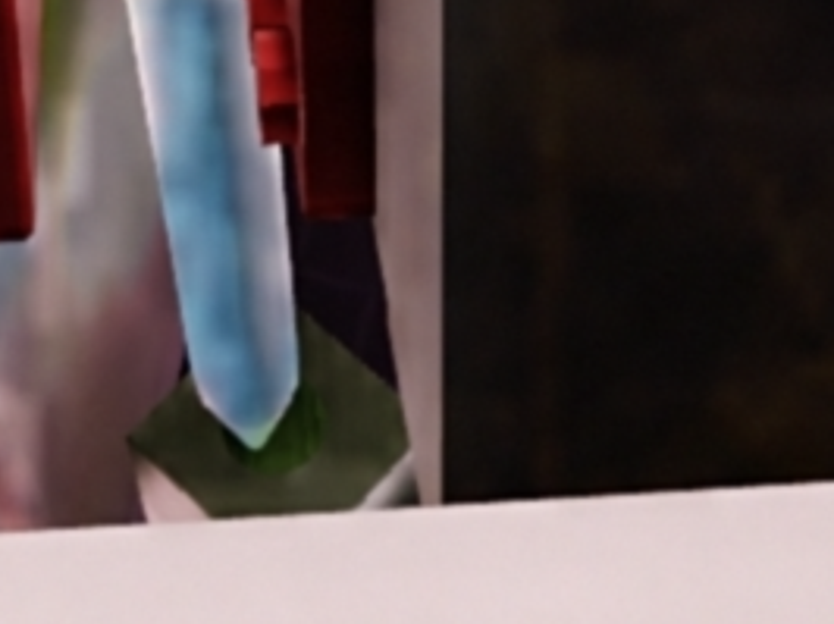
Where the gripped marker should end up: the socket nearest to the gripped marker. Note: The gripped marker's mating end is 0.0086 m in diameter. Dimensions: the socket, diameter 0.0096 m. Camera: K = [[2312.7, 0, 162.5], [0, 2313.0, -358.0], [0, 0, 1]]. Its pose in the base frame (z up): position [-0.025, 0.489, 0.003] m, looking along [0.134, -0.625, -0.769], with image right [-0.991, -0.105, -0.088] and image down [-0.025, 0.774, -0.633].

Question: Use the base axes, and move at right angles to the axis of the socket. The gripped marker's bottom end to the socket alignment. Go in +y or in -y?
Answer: -y

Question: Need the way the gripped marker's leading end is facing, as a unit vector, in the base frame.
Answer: [0.00, 0.02, -1.00]

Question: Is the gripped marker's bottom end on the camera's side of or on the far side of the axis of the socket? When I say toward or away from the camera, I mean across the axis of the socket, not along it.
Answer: Camera's side

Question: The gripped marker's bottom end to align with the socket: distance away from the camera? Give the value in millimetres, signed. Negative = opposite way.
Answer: 4.1

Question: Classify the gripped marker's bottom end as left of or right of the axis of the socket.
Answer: Left

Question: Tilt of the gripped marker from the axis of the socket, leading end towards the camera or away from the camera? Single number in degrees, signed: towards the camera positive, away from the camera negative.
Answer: 1

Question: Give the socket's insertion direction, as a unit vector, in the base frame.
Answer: [0.00, 0.00, -1.00]
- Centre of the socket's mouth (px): x=272, y=421
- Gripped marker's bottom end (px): x=255, y=440
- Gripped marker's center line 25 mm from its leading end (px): x=239, y=317
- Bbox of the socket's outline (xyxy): [220, 369, 325, 474]
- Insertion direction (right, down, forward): [0.09, 0.63, 0.77]
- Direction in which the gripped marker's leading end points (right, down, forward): [0.08, 0.65, 0.76]
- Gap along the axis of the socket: 7.1 mm
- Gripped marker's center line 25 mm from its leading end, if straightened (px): x=237, y=324
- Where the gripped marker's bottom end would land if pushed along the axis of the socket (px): x=259, y=468
